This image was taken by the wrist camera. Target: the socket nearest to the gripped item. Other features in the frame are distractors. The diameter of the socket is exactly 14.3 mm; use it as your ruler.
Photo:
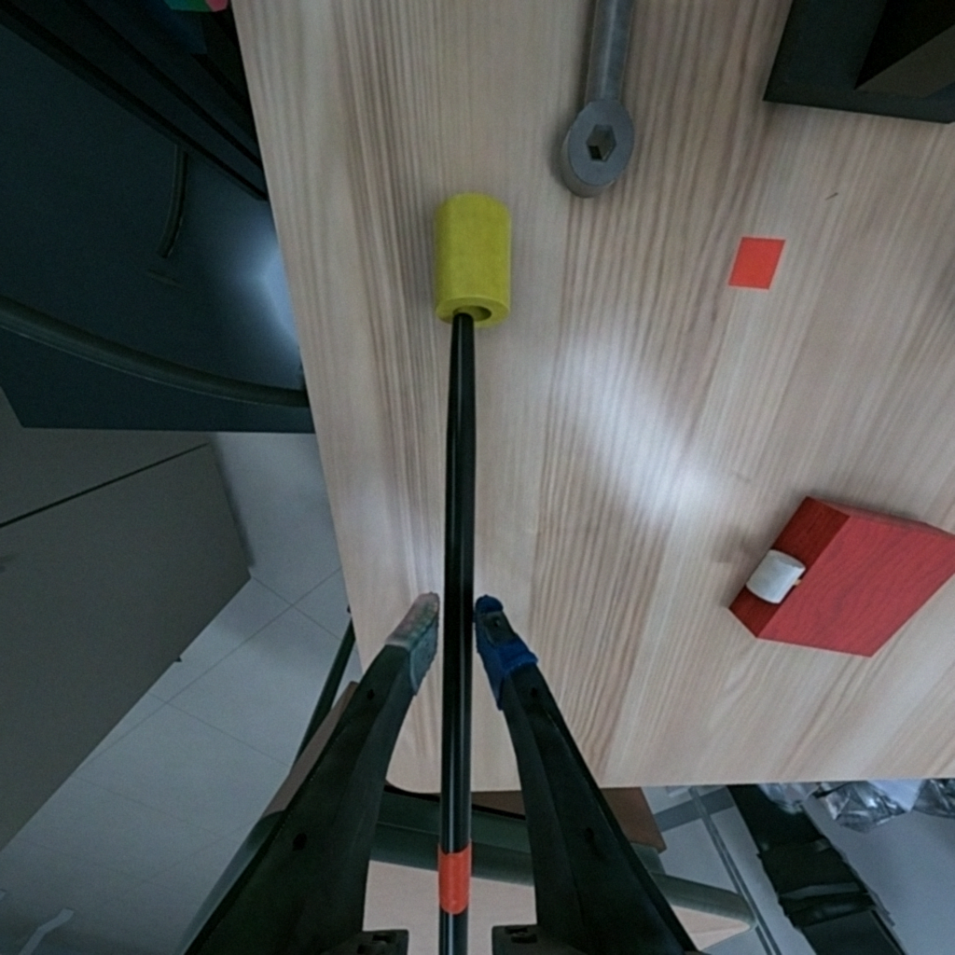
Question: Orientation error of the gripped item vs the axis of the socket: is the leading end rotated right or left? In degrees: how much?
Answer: Right, 0.8 degrees
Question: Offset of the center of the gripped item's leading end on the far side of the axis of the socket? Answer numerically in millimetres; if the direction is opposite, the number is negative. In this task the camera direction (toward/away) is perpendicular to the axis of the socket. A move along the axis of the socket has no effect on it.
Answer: 0
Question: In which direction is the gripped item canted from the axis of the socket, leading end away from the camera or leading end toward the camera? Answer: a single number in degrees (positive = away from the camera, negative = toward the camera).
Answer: 3.2
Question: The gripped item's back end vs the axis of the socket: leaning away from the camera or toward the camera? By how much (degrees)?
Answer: Toward, 3.2 degrees
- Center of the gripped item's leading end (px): [463, 314]
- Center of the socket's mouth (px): [472, 314]
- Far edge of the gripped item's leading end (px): [463, 319]
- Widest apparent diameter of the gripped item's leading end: 21 px
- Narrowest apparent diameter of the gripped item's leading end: 10 px
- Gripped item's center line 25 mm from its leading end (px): [462, 384]
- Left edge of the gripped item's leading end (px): [452, 314]
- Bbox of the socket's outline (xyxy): [452, 305, 491, 321]
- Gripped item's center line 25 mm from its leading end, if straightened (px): [463, 385]
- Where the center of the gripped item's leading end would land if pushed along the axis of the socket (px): [463, 313]
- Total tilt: 3.3 degrees
